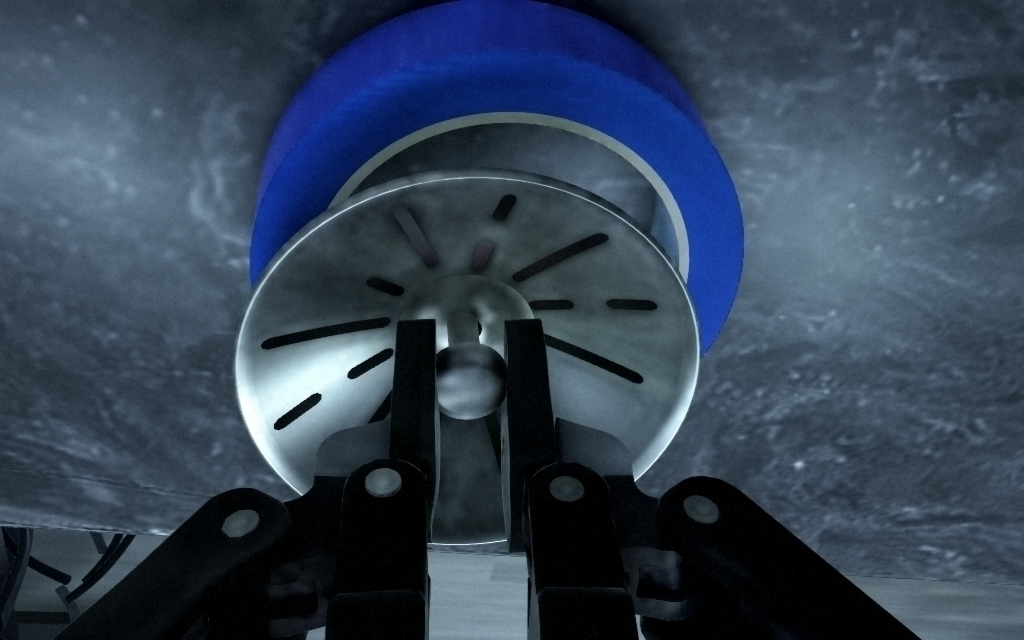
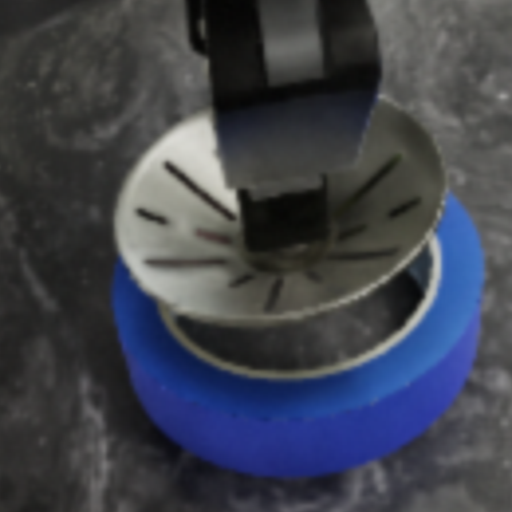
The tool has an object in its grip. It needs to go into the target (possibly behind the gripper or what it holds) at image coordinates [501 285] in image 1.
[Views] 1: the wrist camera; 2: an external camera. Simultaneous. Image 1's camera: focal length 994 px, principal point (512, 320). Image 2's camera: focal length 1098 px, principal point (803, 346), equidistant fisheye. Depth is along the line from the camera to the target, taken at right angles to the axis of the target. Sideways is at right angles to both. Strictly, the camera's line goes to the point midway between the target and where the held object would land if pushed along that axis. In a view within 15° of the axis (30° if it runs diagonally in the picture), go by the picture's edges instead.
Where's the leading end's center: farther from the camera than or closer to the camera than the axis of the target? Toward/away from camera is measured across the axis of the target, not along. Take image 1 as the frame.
Closer
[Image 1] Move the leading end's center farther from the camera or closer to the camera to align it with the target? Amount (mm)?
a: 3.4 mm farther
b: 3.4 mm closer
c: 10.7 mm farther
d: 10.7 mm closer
a
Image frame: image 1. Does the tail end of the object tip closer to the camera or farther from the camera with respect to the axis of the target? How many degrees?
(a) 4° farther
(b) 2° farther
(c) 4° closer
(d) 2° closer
c
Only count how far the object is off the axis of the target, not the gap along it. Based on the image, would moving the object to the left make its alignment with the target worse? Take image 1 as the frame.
Yes
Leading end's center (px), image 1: (467, 328)
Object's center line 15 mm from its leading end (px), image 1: (471, 374)
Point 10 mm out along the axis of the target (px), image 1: (505, 314)
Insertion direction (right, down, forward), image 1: [-0.09, -0.62, 0.78]
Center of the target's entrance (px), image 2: (296, 262)
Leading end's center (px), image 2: (287, 239)
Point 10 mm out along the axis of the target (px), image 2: (294, 236)
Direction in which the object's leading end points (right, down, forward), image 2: [-0.21, 0.63, 0.75]
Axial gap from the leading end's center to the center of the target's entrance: 17.2 mm
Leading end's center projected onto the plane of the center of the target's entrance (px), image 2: (292, 286)
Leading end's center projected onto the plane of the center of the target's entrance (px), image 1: (462, 276)
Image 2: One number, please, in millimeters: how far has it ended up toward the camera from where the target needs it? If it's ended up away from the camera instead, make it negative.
+8.5 mm
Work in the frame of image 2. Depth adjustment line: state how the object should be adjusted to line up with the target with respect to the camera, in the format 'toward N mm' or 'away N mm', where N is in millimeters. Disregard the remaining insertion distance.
away 8.5 mm
